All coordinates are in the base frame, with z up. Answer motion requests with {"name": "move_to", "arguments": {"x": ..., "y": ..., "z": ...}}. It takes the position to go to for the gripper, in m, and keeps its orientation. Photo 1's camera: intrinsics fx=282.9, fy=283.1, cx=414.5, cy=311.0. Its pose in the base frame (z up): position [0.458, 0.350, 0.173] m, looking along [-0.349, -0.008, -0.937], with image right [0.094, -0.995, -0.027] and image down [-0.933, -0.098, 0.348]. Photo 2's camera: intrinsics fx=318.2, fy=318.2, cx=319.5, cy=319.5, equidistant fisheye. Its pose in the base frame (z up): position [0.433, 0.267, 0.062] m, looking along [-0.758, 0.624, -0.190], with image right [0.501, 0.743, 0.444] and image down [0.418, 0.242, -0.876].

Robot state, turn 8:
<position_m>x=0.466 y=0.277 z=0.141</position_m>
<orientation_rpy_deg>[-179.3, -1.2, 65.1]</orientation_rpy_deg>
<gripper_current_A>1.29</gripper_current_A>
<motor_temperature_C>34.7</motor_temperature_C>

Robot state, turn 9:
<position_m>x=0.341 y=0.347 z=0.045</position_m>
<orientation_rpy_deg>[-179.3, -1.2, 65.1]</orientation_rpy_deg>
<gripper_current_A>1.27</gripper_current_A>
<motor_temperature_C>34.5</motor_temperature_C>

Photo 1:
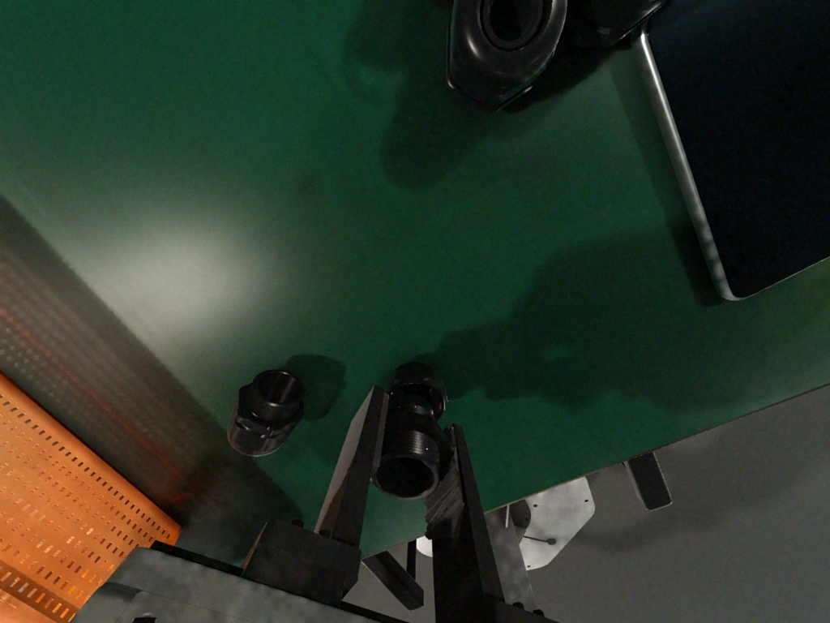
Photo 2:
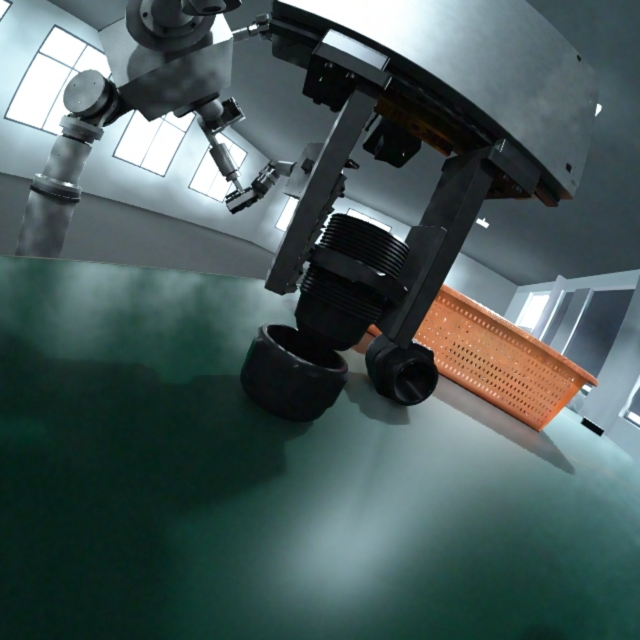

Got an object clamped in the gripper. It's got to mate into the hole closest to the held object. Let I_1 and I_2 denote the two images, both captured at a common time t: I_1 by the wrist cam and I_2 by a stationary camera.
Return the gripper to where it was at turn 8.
{"name": "move_to", "arguments": {"x": 0.466, "y": 0.277, "z": 0.141}}
